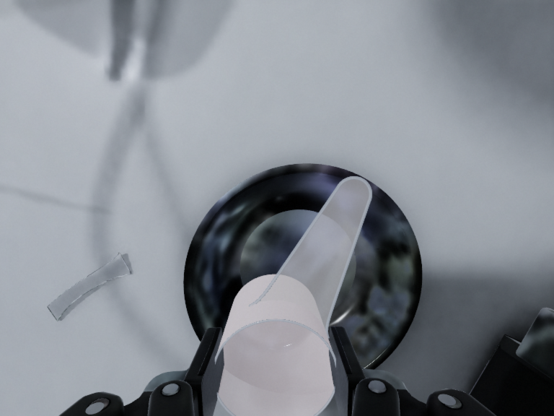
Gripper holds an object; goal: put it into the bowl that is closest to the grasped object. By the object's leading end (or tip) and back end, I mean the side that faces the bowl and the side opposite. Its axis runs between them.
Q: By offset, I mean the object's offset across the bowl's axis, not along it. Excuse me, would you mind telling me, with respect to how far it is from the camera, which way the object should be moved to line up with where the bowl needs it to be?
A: Nearer the camera

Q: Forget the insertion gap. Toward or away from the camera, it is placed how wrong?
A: Too far away from the camera

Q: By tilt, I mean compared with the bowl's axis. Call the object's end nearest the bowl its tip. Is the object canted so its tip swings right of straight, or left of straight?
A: Right

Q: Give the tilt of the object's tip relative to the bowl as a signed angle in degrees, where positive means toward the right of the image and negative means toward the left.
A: +4°

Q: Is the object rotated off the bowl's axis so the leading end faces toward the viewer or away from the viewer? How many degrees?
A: toward, 3°

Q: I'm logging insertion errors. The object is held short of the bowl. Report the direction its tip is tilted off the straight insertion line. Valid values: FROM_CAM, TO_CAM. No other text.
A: TO_CAM

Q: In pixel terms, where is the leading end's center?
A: (274, 311)

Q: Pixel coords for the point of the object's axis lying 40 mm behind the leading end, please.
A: (275, 363)

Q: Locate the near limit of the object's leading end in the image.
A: (263, 274)

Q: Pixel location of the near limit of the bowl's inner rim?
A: (278, 176)

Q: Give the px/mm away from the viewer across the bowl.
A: 1.7

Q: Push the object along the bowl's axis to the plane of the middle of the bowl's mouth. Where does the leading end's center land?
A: (273, 304)

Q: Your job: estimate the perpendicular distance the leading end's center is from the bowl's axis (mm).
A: 21 mm
